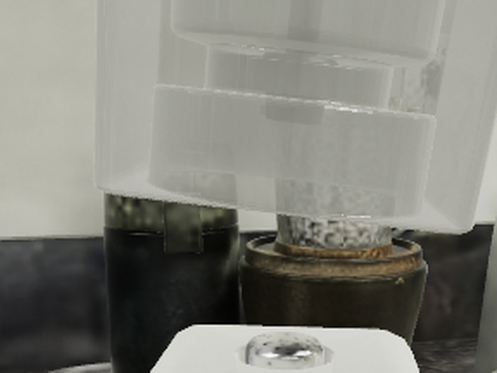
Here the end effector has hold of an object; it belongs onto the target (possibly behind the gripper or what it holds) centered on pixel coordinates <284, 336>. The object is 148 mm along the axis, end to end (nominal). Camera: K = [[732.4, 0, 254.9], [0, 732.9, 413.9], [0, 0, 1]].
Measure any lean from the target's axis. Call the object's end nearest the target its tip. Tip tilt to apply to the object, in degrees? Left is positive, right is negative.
-5.8°
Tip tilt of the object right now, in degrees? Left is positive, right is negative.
+5.8°
